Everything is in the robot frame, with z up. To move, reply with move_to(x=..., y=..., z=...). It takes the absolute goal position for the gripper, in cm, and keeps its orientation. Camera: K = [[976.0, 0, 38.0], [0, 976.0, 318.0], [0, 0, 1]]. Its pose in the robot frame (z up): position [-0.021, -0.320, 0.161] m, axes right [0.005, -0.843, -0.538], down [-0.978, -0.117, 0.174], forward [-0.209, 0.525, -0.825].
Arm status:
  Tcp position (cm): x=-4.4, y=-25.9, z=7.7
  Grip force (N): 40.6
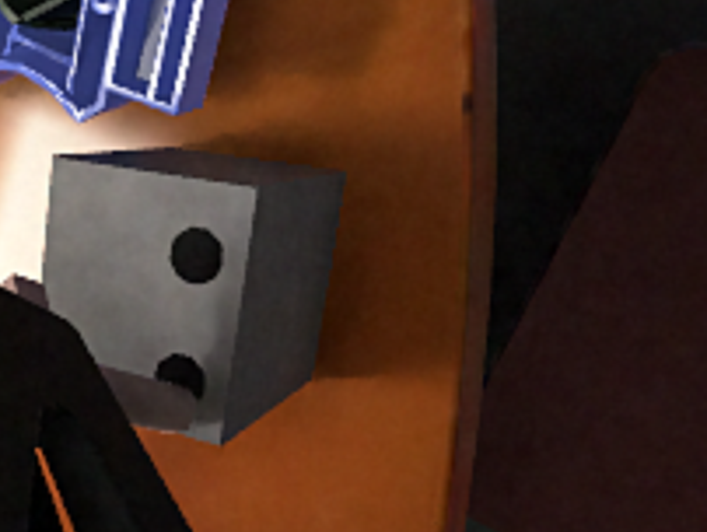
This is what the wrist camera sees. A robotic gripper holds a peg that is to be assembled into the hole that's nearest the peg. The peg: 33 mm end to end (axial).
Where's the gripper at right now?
x=-4.4, y=-25.9, z=7.7
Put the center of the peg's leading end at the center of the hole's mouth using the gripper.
move_to(x=-4.1, y=-25.8, z=7.4)
